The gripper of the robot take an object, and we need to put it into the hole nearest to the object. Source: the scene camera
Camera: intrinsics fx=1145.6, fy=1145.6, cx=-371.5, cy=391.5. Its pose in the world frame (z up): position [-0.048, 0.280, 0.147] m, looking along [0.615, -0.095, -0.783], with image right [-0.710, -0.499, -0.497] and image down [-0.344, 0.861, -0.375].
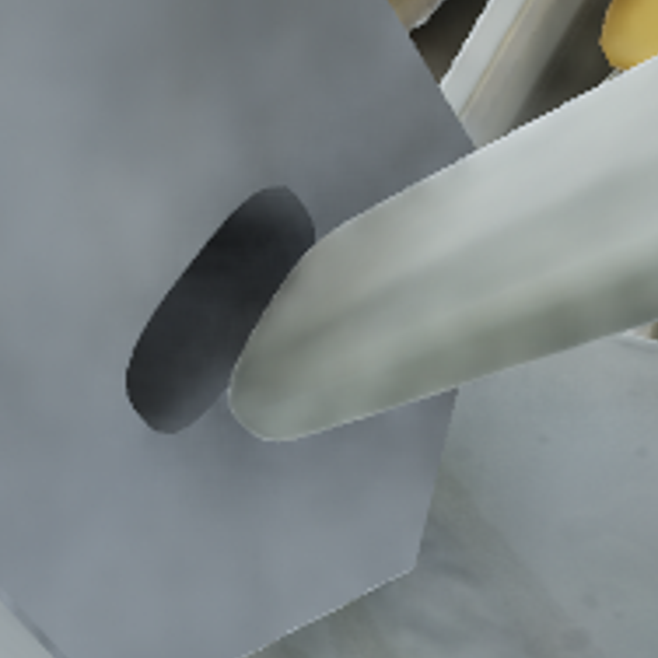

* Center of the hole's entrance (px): [223, 308]
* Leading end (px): [284, 343]
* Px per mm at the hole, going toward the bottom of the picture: 13.6
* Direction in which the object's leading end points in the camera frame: [-0.18, 0.27, 0.95]
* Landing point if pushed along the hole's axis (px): [194, 336]
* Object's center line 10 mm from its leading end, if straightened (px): [434, 353]
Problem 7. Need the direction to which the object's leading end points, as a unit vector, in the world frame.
[0.61, 0.23, -0.76]
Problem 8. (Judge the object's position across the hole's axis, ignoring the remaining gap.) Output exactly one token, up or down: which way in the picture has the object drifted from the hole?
down
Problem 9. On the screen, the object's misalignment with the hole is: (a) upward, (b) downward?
(b) downward
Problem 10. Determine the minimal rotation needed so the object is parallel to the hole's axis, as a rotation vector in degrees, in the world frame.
[-7, -19, -12]
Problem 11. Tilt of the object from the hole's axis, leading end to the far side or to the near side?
Far side
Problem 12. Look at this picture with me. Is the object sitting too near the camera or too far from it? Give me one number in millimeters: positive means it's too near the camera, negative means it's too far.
+2.5 mm
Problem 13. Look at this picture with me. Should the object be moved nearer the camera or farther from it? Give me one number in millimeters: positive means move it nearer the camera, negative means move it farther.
-2.5 mm
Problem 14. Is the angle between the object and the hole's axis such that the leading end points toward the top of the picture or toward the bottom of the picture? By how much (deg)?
Down, 21°
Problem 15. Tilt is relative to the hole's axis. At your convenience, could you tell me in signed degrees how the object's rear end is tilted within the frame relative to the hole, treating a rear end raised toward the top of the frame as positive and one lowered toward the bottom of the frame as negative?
+21°
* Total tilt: 24°
